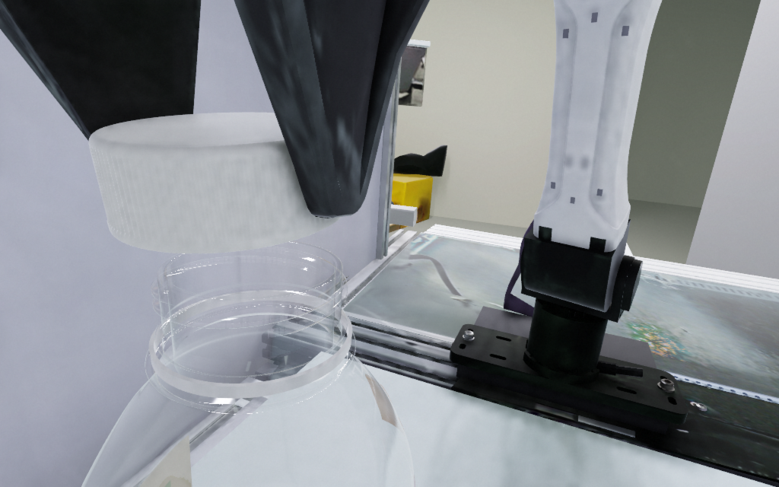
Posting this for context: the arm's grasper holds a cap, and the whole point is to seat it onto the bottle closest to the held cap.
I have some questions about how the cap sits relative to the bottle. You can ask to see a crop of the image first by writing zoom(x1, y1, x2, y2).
zoom(0, 0, 470, 470)
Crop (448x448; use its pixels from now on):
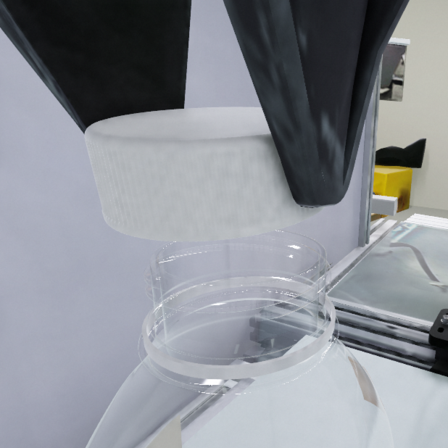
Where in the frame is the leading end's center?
[226, 198]
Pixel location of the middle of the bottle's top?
[243, 251]
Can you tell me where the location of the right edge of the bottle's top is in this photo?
[325, 247]
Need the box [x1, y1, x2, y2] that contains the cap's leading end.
[103, 171, 331, 242]
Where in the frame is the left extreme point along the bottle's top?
[149, 255]
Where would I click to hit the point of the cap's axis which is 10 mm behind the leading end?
[219, 149]
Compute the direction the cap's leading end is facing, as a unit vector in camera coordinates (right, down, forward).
[-0.01, 0.92, 0.40]
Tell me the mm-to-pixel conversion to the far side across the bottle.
1.5
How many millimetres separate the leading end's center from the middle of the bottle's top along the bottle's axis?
13 mm
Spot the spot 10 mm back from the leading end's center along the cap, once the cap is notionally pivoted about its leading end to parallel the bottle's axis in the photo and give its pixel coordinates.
[224, 149]
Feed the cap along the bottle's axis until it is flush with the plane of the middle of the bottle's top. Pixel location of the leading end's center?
[228, 257]
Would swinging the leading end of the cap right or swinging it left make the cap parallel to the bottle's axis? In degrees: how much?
5° left
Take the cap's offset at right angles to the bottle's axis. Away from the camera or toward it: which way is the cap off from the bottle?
toward
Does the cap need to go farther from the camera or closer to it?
Farther from the camera, by 4 mm.
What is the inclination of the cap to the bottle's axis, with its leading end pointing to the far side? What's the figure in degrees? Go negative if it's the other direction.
+5
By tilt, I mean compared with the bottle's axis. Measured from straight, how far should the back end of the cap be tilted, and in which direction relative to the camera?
5°, away from the camera
